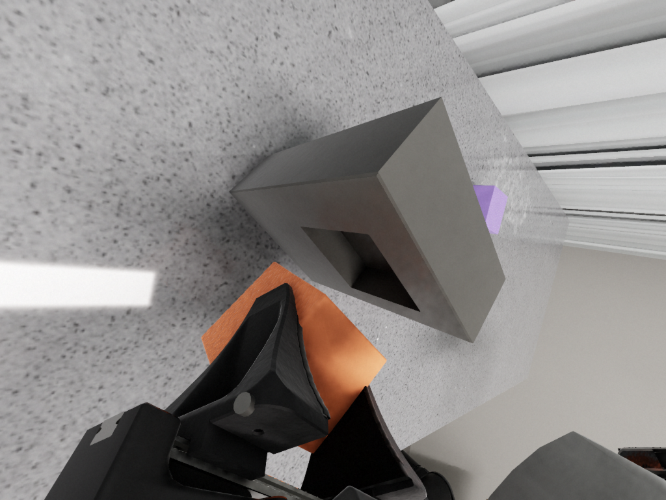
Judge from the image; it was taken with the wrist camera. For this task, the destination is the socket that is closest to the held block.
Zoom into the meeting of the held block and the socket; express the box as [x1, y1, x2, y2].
[200, 150, 460, 410]
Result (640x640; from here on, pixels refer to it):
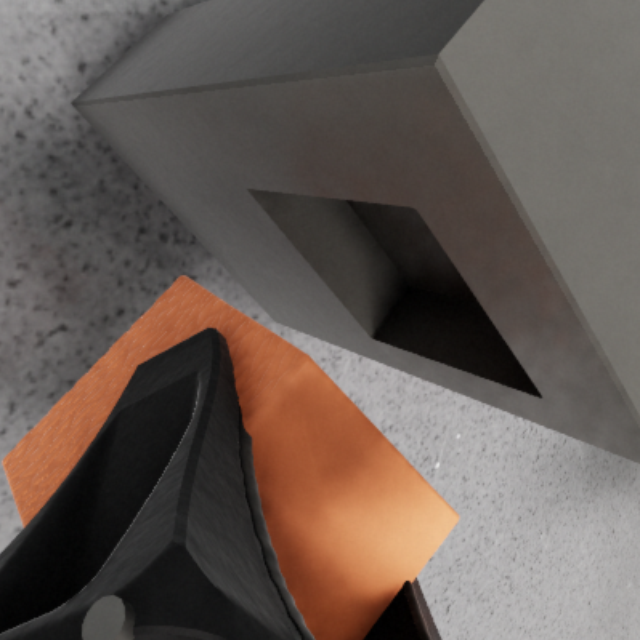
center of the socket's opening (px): [388, 289]
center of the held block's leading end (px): [315, 388]
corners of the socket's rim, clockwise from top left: [245, 188], [415, 207], [544, 399], [371, 338]
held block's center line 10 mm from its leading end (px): [286, 422]
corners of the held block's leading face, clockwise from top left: [181, 272], [308, 353], [463, 518], [319, 409]
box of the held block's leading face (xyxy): [181, 272, 463, 518]
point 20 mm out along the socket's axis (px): [340, 351]
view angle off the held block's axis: 85 degrees
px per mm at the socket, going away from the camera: 1.4
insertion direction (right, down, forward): [0.59, -0.73, 0.34]
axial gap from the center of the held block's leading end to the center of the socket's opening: 30.8 mm
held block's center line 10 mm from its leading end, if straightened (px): [289, 423]
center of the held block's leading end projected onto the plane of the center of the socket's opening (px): [389, 289]
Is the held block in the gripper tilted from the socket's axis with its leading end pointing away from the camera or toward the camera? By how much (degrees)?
toward, 5 degrees
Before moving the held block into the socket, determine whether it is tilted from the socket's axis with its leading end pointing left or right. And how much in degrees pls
right, 4 degrees
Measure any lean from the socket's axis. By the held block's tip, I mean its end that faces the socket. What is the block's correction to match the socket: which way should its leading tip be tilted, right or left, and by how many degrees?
Left, 4 degrees
